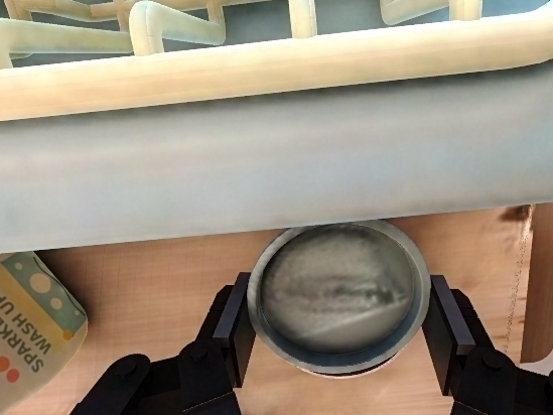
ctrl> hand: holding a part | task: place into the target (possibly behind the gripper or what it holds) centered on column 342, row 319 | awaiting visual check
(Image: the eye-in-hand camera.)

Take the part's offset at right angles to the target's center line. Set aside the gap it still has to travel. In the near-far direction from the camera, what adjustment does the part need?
Move it farther from the camera.
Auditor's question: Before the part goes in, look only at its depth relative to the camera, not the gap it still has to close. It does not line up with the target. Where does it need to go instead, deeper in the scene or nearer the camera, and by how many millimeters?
Deeper in the scene, 20 mm
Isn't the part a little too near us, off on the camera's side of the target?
Yes
